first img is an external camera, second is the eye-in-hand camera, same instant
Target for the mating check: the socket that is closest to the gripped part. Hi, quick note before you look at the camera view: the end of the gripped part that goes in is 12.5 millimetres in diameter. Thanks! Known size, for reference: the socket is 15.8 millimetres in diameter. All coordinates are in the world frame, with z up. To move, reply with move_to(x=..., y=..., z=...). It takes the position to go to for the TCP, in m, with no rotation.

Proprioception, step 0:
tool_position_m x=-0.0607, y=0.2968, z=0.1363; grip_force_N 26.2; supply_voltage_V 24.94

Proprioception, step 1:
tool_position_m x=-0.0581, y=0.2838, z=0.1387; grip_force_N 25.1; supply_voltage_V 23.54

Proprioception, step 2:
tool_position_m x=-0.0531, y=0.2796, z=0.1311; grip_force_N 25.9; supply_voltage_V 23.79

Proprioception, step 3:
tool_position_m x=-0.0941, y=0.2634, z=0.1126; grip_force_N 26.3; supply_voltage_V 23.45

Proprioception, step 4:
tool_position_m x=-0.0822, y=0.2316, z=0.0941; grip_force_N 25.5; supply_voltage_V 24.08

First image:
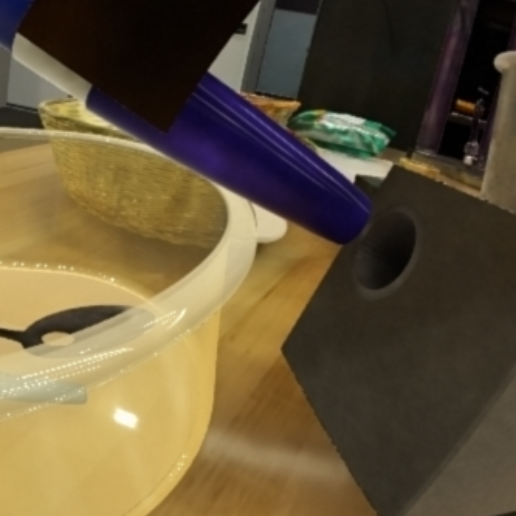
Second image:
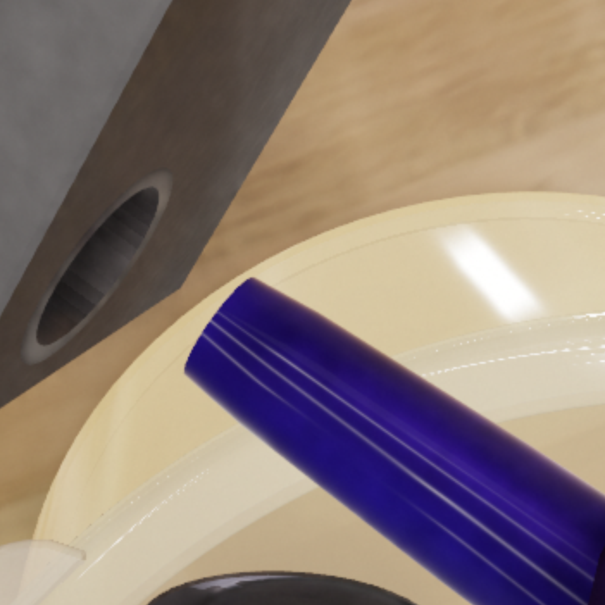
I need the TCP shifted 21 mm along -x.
move_to(x=-0.1032, y=0.2316, z=0.0941)

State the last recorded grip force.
25.5 N
